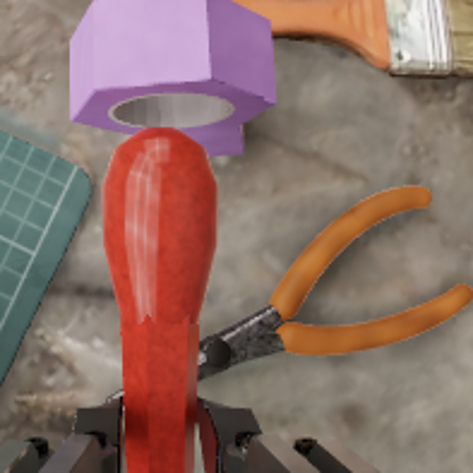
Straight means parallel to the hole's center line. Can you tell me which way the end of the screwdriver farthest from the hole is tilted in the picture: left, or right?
Left
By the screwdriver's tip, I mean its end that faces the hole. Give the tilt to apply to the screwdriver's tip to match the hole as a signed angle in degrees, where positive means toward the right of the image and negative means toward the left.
-1.7°
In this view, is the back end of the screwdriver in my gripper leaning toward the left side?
Yes
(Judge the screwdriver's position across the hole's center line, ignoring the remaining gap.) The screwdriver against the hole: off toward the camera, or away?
toward the camera
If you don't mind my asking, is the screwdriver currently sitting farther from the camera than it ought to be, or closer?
closer
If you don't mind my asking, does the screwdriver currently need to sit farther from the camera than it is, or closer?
farther
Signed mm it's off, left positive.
3.9 mm
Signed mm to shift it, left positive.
-3.9 mm
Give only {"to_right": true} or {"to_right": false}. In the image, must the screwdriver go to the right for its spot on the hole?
{"to_right": true}
